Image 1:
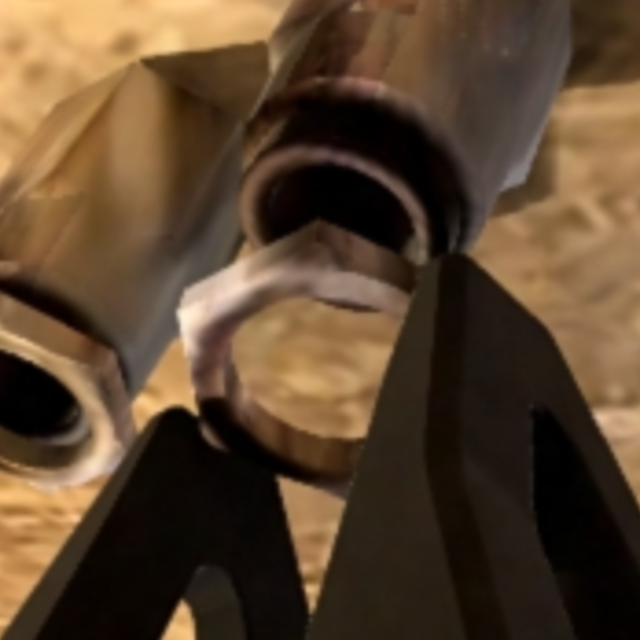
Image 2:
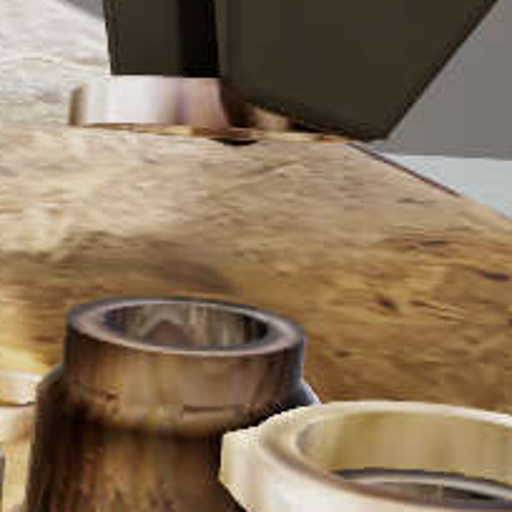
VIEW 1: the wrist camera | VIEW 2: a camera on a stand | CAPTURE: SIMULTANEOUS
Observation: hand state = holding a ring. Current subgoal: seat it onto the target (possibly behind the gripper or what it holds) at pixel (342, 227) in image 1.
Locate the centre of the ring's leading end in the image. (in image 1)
(337, 357)
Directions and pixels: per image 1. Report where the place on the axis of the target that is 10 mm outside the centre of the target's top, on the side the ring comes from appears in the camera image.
(309, 295)
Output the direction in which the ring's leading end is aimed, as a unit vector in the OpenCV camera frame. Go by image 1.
[0.11, -0.67, 0.74]
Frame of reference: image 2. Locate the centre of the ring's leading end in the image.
(226, 133)
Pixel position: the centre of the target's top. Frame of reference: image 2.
(186, 324)
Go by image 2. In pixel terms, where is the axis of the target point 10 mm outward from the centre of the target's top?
(195, 212)
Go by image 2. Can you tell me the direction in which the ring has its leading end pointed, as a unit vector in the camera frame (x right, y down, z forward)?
[-0.05, 1.00, -0.04]
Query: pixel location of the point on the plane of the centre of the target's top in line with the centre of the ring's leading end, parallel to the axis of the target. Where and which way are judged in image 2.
(210, 314)
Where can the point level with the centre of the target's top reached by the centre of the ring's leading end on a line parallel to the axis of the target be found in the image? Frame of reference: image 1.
(389, 240)
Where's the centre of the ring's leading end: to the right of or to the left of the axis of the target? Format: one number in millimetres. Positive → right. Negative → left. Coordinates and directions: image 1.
4.6
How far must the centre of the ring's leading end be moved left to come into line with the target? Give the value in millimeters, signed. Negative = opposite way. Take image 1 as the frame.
4.6
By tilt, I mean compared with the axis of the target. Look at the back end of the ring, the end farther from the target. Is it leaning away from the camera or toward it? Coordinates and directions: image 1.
Toward it
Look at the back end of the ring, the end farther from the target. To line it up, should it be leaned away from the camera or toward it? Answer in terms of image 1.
Away
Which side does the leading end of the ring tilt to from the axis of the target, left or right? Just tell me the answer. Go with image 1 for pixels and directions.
left
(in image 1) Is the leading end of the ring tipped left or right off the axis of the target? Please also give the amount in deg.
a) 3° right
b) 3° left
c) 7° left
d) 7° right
c
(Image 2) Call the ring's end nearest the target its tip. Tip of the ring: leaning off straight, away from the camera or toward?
Toward
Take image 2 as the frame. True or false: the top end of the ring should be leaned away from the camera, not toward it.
False
